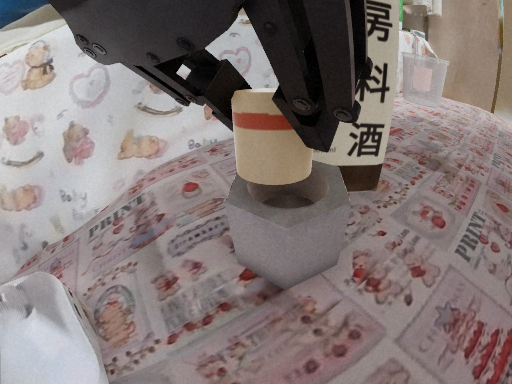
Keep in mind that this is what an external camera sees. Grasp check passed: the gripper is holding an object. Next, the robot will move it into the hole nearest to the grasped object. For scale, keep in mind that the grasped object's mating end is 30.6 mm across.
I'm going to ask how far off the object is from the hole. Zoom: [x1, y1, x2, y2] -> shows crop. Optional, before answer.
[170, 50, 390, 270]
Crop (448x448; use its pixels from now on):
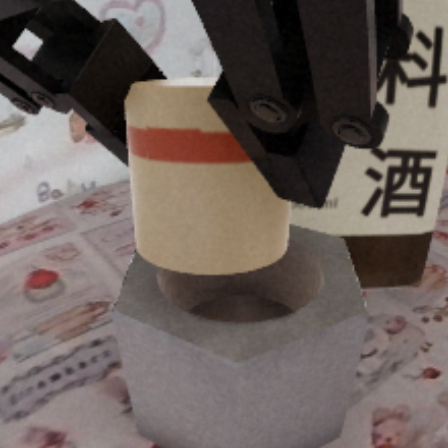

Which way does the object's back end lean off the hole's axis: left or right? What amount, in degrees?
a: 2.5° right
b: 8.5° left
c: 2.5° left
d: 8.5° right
a

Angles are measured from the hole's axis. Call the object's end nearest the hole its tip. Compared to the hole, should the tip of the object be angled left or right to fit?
Right.

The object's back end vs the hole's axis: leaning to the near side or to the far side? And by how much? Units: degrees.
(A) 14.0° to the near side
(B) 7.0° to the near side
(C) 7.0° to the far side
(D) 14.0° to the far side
C

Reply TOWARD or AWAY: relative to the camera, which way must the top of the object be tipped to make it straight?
TOWARD

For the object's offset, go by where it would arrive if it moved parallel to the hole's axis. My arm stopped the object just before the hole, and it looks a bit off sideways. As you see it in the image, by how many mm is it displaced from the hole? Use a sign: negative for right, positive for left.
+6 mm

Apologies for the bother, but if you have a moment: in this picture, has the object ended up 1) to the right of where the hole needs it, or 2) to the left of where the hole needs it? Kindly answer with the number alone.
2

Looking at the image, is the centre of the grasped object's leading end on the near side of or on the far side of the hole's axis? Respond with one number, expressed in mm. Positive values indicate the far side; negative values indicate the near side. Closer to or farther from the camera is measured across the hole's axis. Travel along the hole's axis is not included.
1
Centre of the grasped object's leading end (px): (211, 241)
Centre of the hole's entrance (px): (240, 269)
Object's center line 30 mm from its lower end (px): (209, 87)
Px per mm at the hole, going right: 4.9
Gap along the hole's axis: 6 mm
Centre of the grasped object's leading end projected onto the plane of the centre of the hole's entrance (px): (213, 267)
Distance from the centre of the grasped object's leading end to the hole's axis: 6 mm
